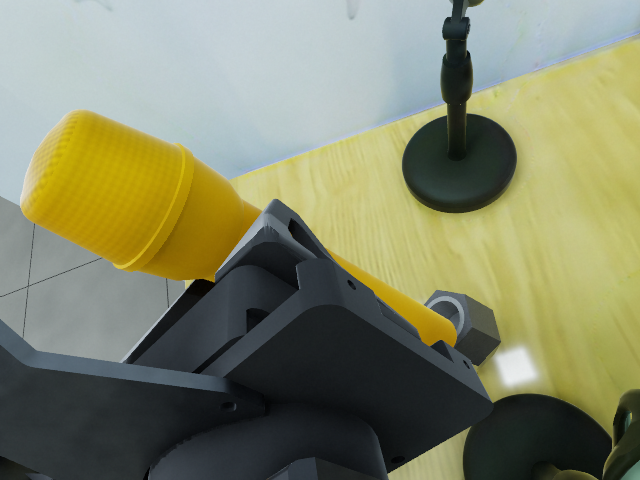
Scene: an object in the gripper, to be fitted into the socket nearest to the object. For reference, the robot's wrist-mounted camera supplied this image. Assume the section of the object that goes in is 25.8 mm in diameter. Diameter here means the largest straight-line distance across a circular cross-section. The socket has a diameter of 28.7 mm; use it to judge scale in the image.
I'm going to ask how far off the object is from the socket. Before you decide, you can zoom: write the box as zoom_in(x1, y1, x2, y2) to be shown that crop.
zoom_in(380, 250, 540, 410)
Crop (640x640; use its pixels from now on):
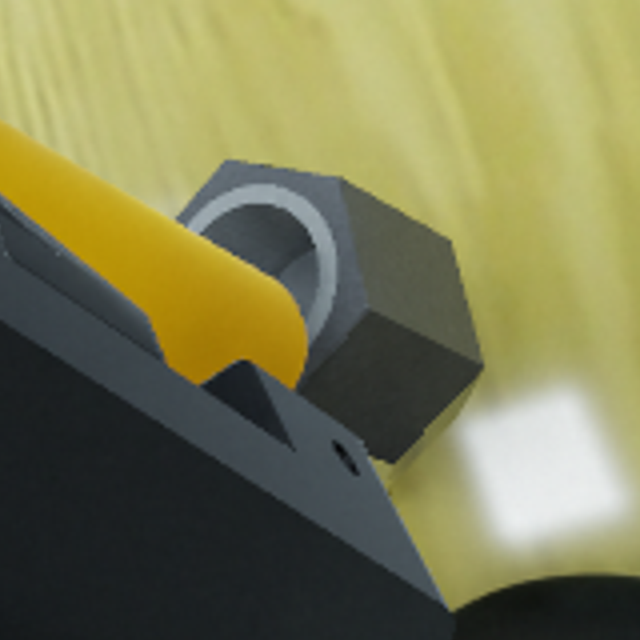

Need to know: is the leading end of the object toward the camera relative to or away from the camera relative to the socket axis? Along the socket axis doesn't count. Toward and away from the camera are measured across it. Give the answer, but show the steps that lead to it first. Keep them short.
Leading end at (243, 347), socket at (247, 280)
Gap along the axis ≈ 15.5 mm
Pushed straight in, it lands at (297, 371)
Its miss has a component of 81.9 px toward the camera
Scale that way ≈ 4.95 px/mm
Offset = 81.9 / 4.95 = 16.5 mm
=> Toward

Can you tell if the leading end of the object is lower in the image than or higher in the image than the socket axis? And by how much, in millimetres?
Lower, 10.6 mm

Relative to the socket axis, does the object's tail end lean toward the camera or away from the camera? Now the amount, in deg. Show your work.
If it were straight, the object would be seen about 37° from end-on
It's seen about 30° from end-on
Its tail end leans 37 - 30 = 7° toward the camera, so its leading end points away from the camera
=> Toward, 7°
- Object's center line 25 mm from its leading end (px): (163, 311)
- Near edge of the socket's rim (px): (311, 309)
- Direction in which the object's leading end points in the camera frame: [0.68, 0.37, 0.64]
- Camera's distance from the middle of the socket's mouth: 31.1 cm
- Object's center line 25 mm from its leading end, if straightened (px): (148, 305)
